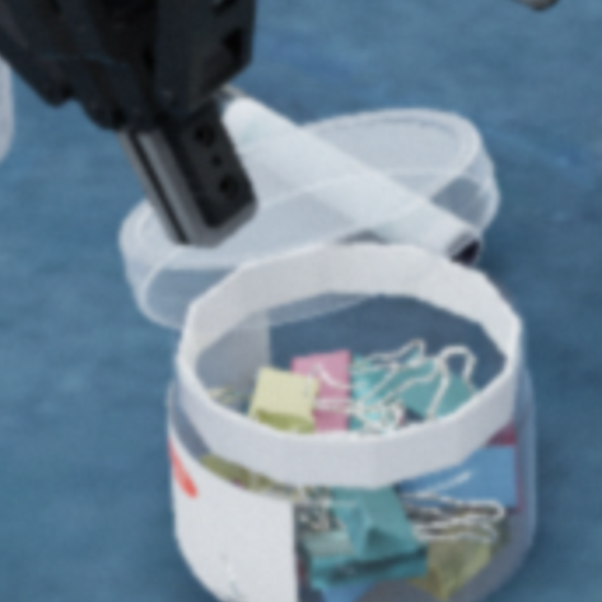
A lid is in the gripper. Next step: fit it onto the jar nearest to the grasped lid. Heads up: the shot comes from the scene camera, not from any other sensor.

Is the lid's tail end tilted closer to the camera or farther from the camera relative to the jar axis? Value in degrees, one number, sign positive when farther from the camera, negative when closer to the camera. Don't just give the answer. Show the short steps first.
If it were straight, the lid would be seen about 55° from end-on
It's seen about 71° from end-on
Its tail end leans 71 - 55 = 16° farther from the camera, so its bottom points closer to the camera
So: 16
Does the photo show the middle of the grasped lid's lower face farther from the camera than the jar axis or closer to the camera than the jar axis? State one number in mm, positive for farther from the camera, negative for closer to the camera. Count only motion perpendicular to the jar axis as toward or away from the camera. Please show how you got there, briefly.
Bottom at (318, 248), jar at (349, 338)
Gap along the axis ≈ 23.6 mm
Pushed straight on, it lands at (322, 319)
Its miss has a component of 20.3 px farther from the camera
Scale that way ≈ 2.15 px/mm
Offset = 20.3 / 2.15 = 9.4 mm
So: 9.4
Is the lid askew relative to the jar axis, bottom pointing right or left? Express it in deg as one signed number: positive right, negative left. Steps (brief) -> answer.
Bottom at (318, 248)
10 mm back along its center line: (308, 215)
If it were straight, that would be at (317, 218)
The difference has a component of 9.1 px left
At about 3.74 px/mm, that's 9.1 / 3.74 = 2.4 mm
Its tail end leans asin(2.4 / 10) = 14° that way, so its bottom points right
So: 14
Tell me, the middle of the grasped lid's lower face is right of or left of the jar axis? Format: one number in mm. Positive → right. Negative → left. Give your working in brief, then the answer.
Bottom at (318, 248), jar at (349, 338)
Gap along the axis ≈ 23.6 mm
Pushed straight on, it lands at (322, 319)
Its miss has a component of 25.9 px left
Scale that way ≈ 3.7 px/mm
Offset = 25.9 / 3.7 = 7.0 mm
So: -7.0
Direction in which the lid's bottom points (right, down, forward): [0.25, 0.90, 0.37]
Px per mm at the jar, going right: 3.7
